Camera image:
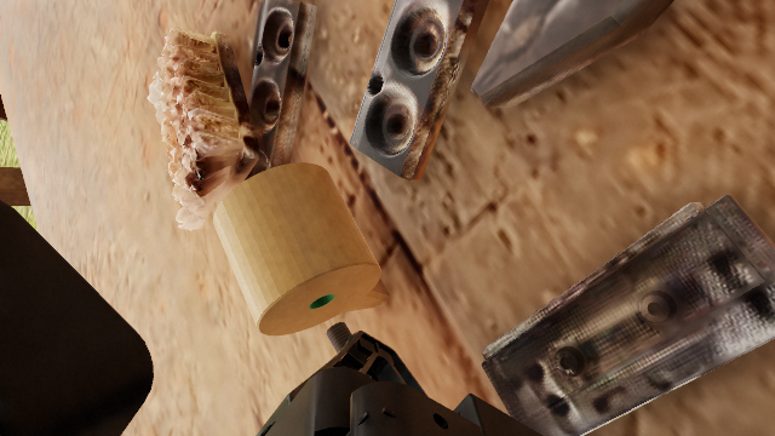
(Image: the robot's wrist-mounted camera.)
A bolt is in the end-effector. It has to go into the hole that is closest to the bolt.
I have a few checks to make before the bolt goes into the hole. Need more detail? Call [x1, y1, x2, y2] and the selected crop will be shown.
[230, 270, 360, 400]
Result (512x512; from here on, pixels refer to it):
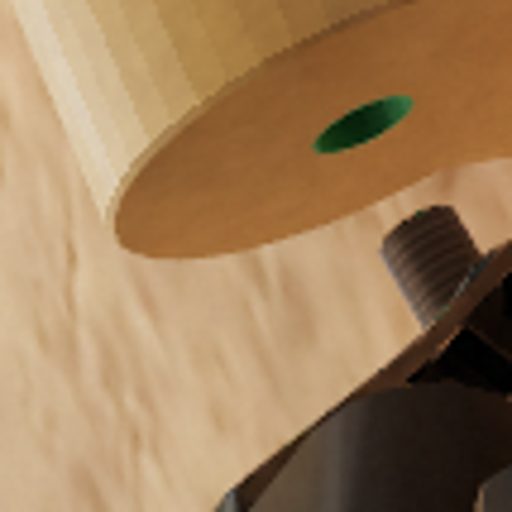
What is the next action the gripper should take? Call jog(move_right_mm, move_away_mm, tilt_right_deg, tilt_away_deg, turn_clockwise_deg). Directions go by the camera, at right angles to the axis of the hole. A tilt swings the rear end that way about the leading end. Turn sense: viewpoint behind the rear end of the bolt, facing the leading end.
jog(-0.1, -3.4, -5, 0, 0)
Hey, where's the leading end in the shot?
[413, 225]
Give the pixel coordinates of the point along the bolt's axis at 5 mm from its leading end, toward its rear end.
[445, 278]
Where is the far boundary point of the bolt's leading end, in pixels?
[418, 236]
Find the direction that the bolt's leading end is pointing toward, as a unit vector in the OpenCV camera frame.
[-0.53, -0.76, 0.38]
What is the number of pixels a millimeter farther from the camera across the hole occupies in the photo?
4.1
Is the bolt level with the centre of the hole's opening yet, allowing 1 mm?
No
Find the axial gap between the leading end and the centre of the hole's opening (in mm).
8.1
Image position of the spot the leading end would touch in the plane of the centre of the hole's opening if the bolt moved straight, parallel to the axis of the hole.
[370, 136]
